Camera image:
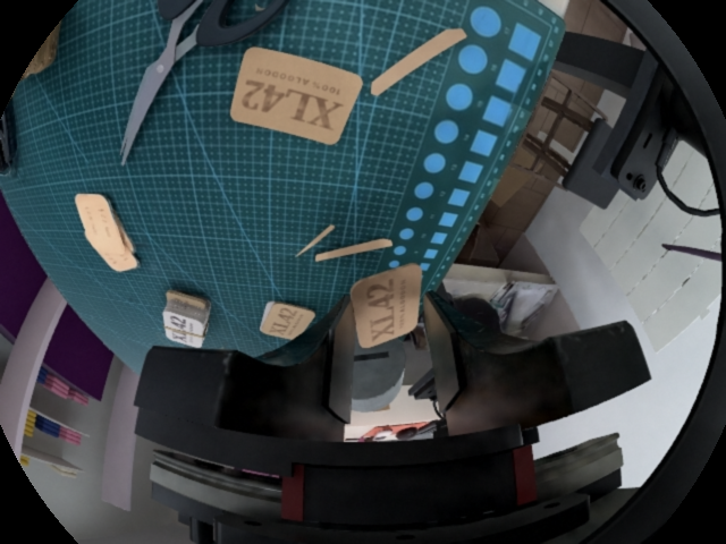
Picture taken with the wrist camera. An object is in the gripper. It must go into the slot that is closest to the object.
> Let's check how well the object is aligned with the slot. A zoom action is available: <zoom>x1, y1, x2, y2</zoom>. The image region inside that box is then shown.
<zoom>280, 210, 480, 410</zoom>
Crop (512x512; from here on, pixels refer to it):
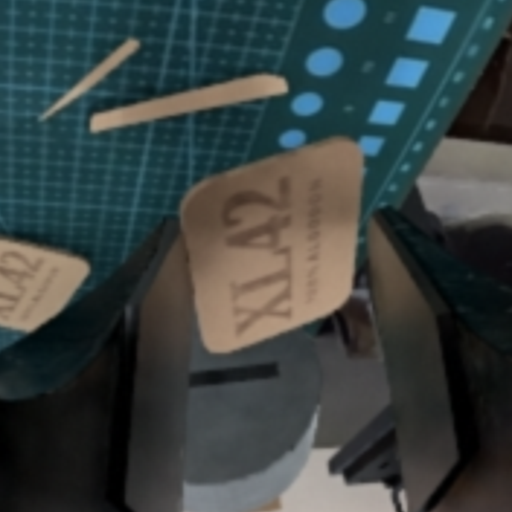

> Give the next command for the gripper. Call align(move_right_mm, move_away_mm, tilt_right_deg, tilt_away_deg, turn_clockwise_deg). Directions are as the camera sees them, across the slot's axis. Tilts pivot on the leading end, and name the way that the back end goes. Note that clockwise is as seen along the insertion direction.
align(-20.7, 4.0, 0, -7, 16)

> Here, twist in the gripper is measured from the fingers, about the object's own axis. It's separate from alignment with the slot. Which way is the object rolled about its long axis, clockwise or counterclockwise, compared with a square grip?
counterclockwise

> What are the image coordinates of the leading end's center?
(279, 330)

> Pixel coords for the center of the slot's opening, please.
(208, 377)

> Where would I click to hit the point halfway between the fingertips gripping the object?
(274, 209)

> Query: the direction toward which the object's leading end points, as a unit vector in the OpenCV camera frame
[0.09, 0.74, 0.66]

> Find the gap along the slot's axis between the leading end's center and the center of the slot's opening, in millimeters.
34.8

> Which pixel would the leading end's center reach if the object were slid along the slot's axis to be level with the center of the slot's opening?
(278, 383)

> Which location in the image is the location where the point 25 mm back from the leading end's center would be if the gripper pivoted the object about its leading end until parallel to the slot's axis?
(279, 279)
